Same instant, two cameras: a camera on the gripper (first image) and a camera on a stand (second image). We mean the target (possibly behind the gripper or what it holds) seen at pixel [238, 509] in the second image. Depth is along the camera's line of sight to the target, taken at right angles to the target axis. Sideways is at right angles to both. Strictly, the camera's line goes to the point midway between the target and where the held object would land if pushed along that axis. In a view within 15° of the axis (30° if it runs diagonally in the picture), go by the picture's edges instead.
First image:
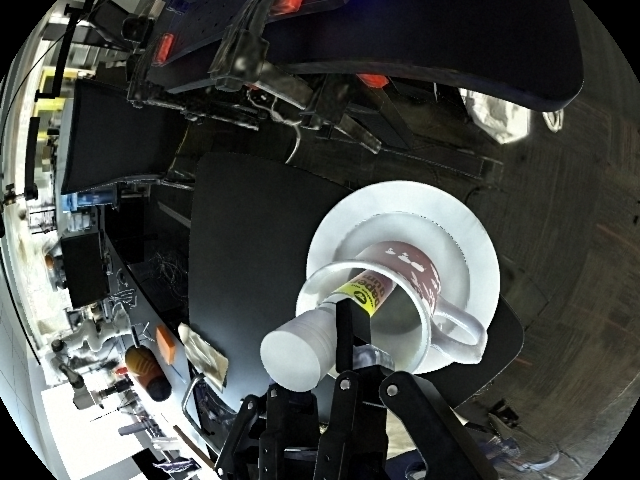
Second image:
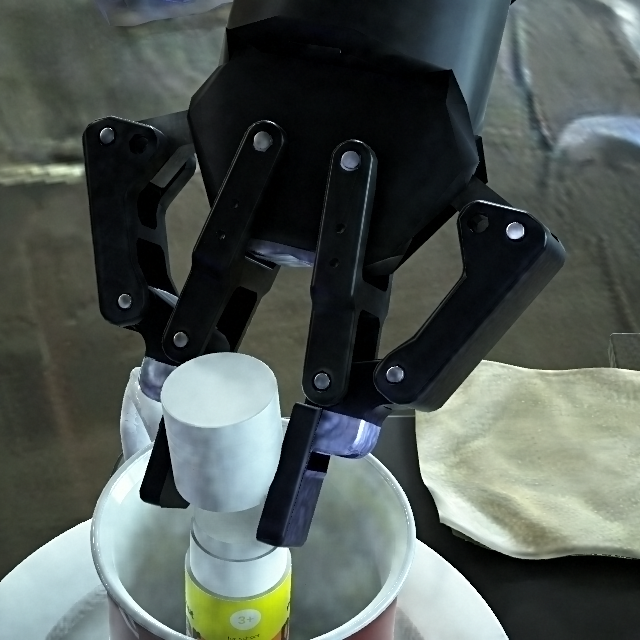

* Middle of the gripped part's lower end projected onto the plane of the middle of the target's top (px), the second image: [230, 503]
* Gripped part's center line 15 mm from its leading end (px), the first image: [305, 348]
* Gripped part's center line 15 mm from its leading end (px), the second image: [224, 431]
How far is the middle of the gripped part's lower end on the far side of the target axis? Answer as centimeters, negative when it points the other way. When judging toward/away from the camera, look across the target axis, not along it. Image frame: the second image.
0.20
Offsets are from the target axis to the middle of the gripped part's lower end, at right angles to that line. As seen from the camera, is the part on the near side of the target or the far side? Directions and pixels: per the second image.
far
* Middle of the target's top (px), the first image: [326, 327]
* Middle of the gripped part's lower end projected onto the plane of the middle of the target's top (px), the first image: [330, 327]
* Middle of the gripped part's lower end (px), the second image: [230, 472]
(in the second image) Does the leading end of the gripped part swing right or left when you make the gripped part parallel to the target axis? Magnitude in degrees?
6° left
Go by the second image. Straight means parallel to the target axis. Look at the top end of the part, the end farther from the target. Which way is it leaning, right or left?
Left
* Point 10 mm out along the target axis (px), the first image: [316, 335]
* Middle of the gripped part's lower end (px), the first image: [319, 336]
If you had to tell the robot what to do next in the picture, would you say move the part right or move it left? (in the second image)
I'd say move it right.
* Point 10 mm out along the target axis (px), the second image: [239, 483]
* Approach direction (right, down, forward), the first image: [0.51, -0.12, 0.85]
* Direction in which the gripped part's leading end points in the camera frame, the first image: [0.44, -0.05, 0.90]
